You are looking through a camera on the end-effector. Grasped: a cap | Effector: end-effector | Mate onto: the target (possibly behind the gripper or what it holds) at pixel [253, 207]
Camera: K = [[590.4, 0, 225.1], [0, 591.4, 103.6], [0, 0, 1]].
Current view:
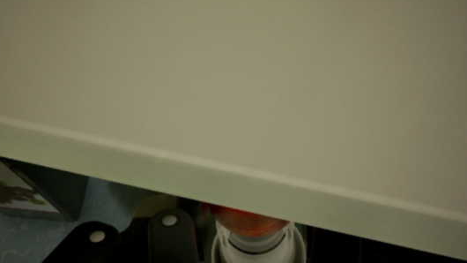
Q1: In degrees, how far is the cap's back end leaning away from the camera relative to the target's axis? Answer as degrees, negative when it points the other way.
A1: 1
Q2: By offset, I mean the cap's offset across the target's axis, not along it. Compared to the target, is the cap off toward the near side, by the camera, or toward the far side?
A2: Toward the near side, 4.1 mm.
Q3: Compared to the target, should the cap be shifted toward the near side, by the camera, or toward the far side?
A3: Toward the far side, 4.1 mm.
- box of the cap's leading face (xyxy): [205, 145, 302, 237]
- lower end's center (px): (253, 189)
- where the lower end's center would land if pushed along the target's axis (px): (256, 218)
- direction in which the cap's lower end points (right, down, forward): [0.06, 0.48, 0.88]
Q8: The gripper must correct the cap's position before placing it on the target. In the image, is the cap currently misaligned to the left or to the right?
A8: To the right
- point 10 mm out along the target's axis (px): (252, 199)
